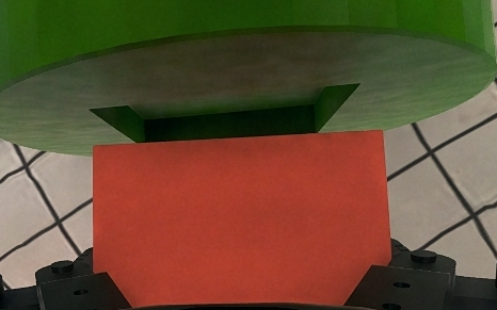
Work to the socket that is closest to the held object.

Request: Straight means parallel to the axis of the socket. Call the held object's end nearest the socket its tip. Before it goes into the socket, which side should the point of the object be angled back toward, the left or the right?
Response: It should be angled back toward the left.

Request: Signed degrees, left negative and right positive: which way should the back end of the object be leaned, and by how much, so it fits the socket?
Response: +2°

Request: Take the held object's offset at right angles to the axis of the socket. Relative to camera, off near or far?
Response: Near

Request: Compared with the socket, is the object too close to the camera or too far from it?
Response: Too close

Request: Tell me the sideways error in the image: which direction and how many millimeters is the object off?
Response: Right, 2.0 mm

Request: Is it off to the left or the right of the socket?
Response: right
